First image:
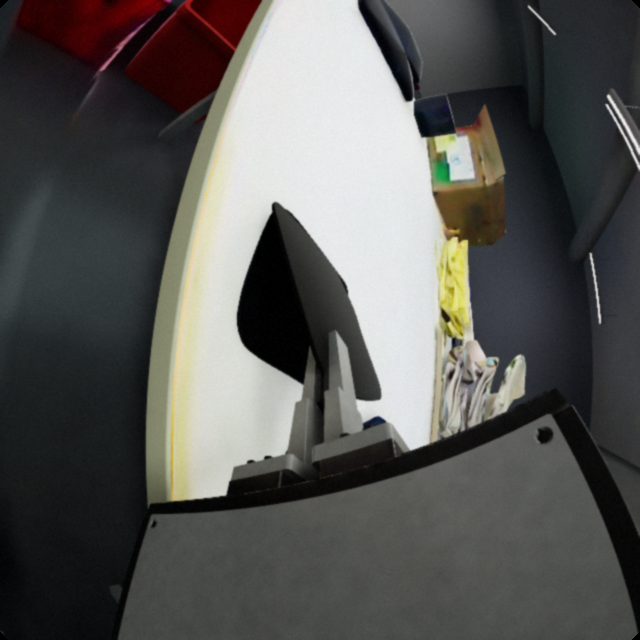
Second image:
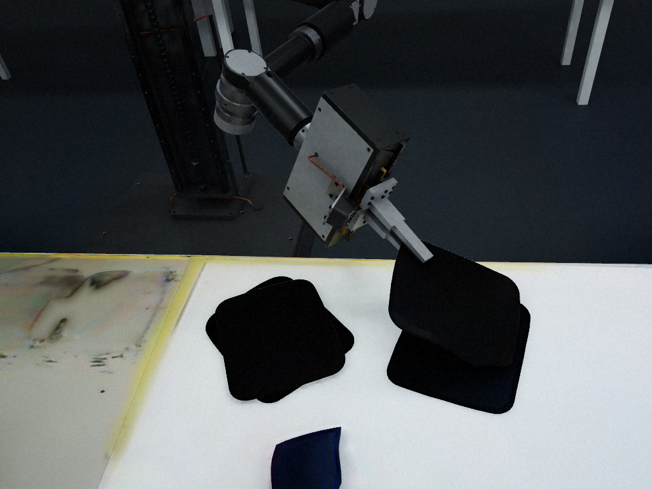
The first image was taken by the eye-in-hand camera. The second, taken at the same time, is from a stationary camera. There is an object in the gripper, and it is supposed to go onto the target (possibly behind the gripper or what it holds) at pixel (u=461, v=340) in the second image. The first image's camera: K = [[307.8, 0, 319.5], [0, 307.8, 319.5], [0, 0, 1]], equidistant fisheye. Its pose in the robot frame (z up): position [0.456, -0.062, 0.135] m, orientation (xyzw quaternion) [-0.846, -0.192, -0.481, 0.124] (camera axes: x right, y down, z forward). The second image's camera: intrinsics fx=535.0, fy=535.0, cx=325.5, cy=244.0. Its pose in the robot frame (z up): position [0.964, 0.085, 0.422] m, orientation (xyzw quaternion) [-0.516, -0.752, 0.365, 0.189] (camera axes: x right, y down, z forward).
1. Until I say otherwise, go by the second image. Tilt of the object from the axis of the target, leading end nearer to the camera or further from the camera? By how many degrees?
3 degrees further
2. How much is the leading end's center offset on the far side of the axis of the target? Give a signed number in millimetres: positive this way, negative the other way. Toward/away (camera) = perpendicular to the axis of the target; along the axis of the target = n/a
18
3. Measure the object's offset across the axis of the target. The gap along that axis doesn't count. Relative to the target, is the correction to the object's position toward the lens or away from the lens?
Toward the lens
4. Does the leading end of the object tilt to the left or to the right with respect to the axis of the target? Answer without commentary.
left
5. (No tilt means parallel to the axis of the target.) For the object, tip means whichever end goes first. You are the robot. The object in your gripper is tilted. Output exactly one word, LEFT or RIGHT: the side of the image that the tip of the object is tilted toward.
LEFT
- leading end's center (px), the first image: (332, 308)
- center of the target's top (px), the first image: (306, 307)
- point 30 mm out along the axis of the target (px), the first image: (340, 305)
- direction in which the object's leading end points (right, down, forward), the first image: [-0.86, 0.42, 0.29]
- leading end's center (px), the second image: (456, 302)
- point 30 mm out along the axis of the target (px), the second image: (463, 320)
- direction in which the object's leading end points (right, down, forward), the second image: [-0.32, 0.59, 0.74]
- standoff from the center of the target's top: 33 mm
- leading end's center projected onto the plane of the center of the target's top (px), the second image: (453, 324)
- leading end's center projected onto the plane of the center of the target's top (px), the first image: (292, 310)
